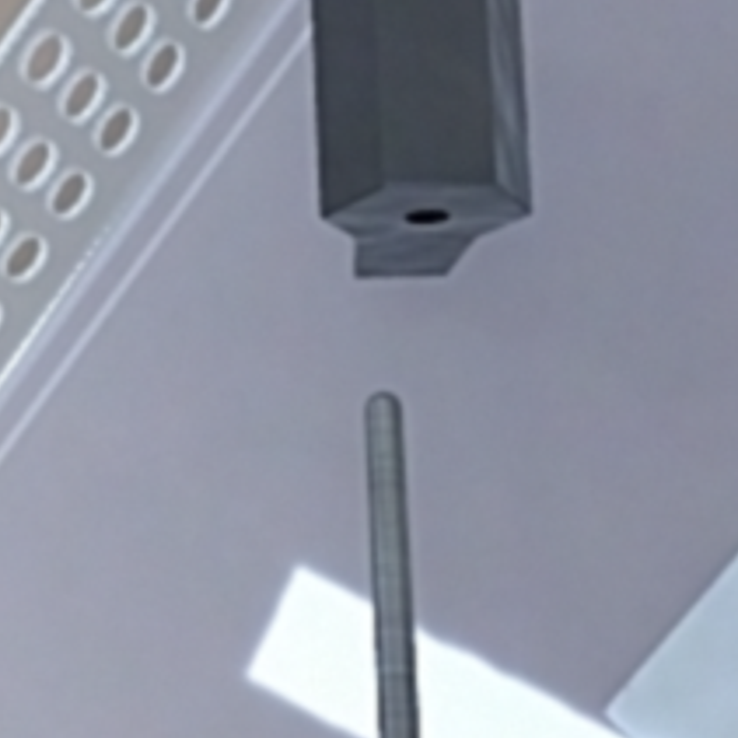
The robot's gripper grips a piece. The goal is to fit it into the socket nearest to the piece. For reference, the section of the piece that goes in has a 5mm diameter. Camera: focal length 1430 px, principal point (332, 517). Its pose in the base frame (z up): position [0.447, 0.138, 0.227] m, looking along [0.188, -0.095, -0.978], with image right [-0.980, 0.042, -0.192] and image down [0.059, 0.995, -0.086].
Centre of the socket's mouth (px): (426, 217)
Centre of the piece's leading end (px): (382, 393)
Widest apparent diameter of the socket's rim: 46 px
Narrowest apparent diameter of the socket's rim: 14 px
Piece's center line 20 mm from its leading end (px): (389, 535)
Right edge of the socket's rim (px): (450, 216)
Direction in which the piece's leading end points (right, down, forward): [-0.03, -0.92, 0.38]
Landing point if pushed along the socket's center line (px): (374, 216)
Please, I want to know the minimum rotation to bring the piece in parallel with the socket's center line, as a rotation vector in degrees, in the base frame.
[-17, 0, -3]
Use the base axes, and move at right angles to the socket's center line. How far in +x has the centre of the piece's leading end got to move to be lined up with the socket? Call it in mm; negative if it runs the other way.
-6.6
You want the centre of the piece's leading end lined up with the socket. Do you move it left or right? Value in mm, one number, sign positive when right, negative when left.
+6.9
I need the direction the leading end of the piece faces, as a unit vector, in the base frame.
[0.05, -0.96, -0.29]
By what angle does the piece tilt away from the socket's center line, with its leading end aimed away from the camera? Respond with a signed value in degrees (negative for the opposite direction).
+17
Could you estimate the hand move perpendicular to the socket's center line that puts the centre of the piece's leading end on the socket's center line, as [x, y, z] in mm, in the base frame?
[-6.6, 0.0, -2.8]
